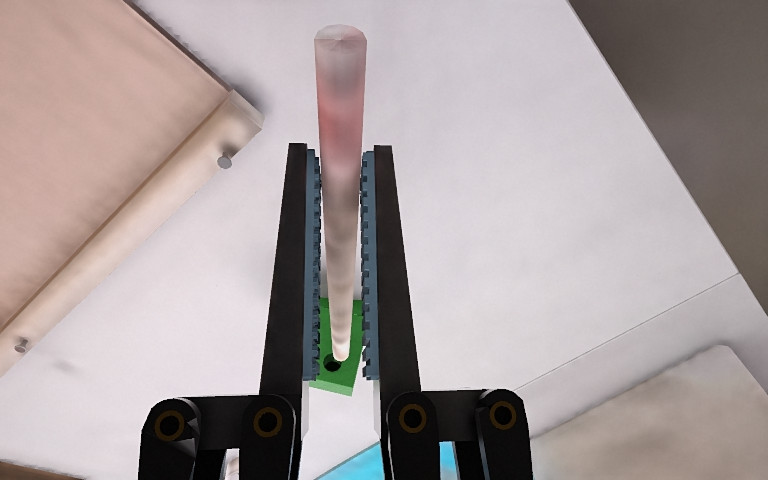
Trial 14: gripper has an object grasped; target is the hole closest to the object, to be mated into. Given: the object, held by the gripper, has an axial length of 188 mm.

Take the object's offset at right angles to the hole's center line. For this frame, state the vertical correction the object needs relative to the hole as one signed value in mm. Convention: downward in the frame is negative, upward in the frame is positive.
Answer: +3 mm
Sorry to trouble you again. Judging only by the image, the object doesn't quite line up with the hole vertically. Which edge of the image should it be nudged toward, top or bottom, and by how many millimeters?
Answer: Top, 3 mm
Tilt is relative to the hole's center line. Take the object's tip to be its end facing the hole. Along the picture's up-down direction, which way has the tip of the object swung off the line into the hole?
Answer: Downward
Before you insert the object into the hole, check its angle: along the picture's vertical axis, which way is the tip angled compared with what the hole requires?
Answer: Down
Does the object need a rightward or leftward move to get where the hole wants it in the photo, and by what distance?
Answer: Leftward, 5 mm
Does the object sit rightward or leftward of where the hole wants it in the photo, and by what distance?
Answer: Rightward, 5 mm
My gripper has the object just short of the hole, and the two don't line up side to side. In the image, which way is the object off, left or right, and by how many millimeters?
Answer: Right, 5 mm
